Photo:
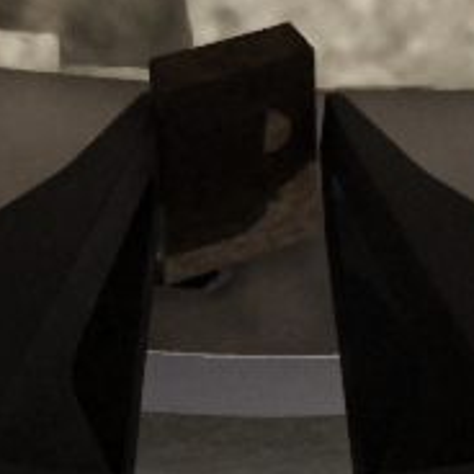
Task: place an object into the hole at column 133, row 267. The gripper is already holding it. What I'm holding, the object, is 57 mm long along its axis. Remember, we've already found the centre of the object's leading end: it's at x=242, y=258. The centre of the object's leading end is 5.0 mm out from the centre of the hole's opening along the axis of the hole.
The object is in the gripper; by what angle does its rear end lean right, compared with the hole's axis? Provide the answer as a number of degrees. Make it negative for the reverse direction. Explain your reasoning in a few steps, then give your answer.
Leading end at x=242, y=258
50 mm back along its center line: x=235, y=84
If it were straight, that would be at x=258, y=98
The difference has a component of 21.0 px left
At about 6.35 px/mm, that's 21.0 / 6.35 = 3.3 mm
Its rear end leans asin(3.3 / 50) = 4° that way, so its leading end points right
Final answer: -4
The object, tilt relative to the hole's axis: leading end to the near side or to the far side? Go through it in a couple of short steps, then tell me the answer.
Leading end at x=242, y=258
50 mm back along its center line: x=235, y=84
If it were straight, that would be at x=258, y=98
The difference has a component of 15.4 px to the far side
At about 4.53 px/mm, that's 15.4 / 4.53 = 3.4 mm
Its rear end leans asin(3.4 / 50) = 4° that way, so its leading end points to the near side
Final answer: near side
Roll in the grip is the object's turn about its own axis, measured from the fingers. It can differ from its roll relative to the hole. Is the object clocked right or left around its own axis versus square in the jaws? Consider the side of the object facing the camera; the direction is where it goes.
right
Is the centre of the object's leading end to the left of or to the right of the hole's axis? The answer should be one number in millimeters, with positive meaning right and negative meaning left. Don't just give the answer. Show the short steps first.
Leading end at x=242, y=258, hole at x=133, y=267
Gap along the axis ≈ 5.0 mm
Pushed straight in, it lands at x=241, y=270
Its miss has a component of 107.6 px right
Scale that way ≈ 4.71 px/mm
Offset = 107.6 / 4.71 = 22.8 mm
Final answer: 22.8
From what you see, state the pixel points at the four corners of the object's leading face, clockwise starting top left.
x=164, y=281, x=313, y=230, x=316, y=234, x=166, y=286
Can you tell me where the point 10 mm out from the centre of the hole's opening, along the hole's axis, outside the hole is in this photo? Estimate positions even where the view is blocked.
x=130, y=244
